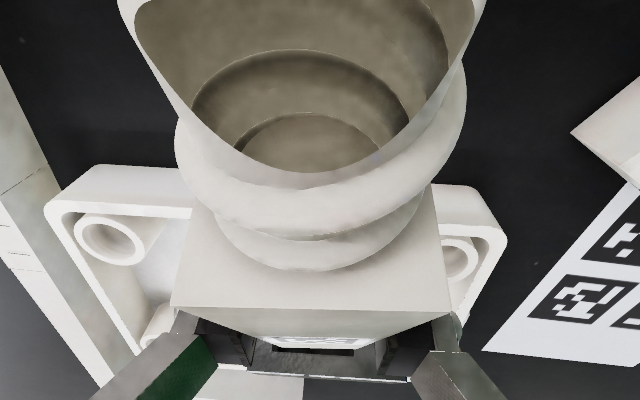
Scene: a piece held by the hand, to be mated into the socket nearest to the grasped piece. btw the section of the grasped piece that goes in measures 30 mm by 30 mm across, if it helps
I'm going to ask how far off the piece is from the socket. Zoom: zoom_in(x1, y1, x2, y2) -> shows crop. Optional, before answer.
zoom_in(110, 50, 460, 400)
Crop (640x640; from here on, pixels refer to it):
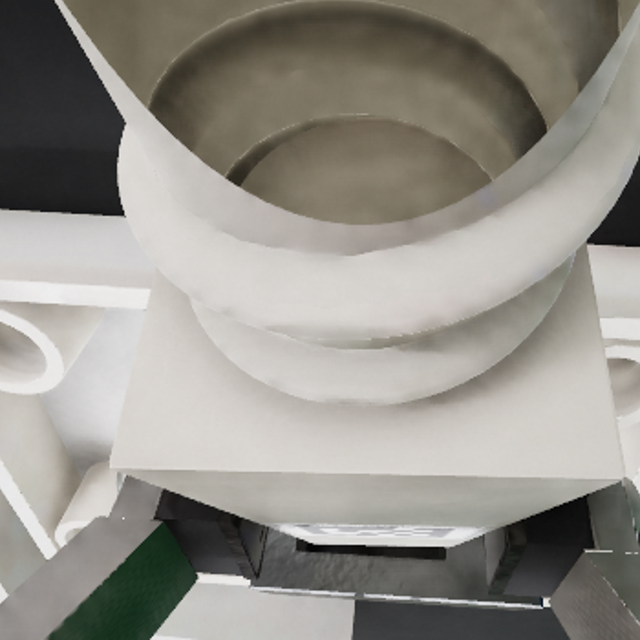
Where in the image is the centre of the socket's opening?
[375, 477]
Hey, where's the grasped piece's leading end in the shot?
[383, 472]
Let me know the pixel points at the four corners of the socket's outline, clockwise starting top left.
[313, 404], [445, 412], [445, 560], [295, 551]
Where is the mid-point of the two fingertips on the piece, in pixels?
[383, 429]
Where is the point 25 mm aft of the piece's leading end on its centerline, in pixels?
[382, 451]
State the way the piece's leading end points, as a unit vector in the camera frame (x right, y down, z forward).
[0.01, 0.47, 0.88]
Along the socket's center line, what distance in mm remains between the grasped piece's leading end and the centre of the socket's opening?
Can't tell exactly from nearly end-on: roughly 0 to 10 mm. A look from the side would help.
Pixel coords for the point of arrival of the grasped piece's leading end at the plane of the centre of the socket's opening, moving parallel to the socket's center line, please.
[383, 476]
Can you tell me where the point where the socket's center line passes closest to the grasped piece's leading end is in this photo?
[375, 473]
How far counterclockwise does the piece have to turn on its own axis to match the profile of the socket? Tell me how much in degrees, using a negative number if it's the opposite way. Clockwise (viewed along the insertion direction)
-2.0
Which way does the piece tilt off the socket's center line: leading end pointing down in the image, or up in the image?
Up
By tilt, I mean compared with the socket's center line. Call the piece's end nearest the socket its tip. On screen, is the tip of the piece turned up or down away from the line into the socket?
up
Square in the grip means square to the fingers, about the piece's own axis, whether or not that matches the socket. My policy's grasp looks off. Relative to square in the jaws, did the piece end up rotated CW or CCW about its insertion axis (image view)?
CCW
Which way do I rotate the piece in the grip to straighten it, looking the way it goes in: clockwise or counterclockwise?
clockwise
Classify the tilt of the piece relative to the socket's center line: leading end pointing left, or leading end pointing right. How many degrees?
0.6° right
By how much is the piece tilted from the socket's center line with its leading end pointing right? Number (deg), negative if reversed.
0.6
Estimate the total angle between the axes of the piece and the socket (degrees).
3.7
